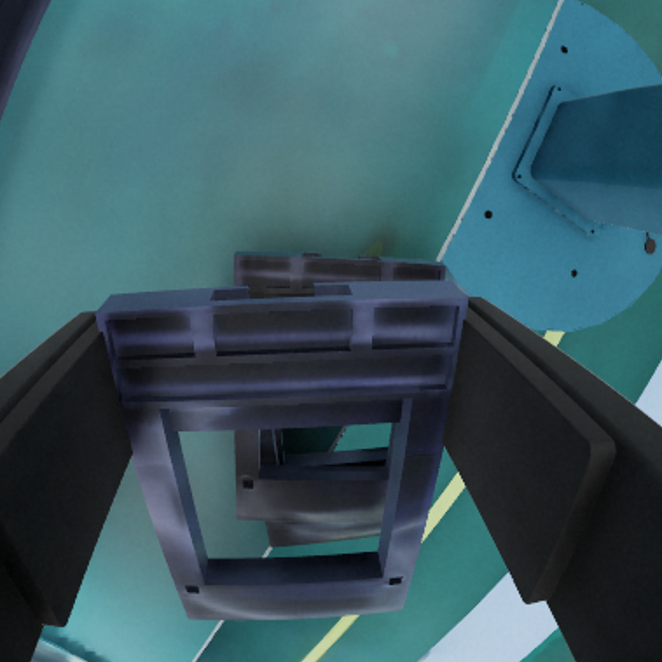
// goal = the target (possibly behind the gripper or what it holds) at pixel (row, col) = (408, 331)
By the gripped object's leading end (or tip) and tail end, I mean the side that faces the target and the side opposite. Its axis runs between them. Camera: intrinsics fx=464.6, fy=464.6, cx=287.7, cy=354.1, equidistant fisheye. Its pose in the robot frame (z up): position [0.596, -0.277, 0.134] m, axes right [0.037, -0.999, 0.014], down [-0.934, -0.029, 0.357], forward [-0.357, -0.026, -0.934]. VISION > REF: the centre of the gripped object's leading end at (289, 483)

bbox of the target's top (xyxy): [232, 254, 447, 520]
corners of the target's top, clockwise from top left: (232, 254), (447, 264), (403, 520), (235, 520)
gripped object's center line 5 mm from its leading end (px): (290, 501)
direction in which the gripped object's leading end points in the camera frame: [-0.03, -0.47, 0.88]
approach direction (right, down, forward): [-0.01, -0.36, 0.93]
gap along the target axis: 37.5 mm
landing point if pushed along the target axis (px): (287, 397)
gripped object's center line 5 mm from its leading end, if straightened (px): (289, 499)

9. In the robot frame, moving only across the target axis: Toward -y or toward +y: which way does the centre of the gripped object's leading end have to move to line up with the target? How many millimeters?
12.1 mm -y

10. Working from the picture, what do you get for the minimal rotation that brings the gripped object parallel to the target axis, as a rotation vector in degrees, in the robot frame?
[-1, 7, 0]

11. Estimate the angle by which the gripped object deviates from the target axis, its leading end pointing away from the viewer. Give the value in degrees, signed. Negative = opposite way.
-7

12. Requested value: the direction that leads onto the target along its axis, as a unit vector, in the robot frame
[0.00, 0.00, -1.00]

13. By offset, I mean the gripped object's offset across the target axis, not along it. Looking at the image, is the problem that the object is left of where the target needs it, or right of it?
It's left of it.

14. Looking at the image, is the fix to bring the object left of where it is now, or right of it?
The fix is to bring it right.

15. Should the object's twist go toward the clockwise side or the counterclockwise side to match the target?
clockwise

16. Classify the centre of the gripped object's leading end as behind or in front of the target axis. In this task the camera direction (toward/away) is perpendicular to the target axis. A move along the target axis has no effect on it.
in front

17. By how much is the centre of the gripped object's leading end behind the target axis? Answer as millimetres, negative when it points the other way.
-5.0

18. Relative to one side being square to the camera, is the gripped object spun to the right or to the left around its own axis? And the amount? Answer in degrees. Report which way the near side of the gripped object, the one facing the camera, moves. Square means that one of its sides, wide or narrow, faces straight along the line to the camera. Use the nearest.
0°

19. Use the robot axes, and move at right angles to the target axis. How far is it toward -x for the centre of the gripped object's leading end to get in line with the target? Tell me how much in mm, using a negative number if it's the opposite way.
3.0
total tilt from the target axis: 7°
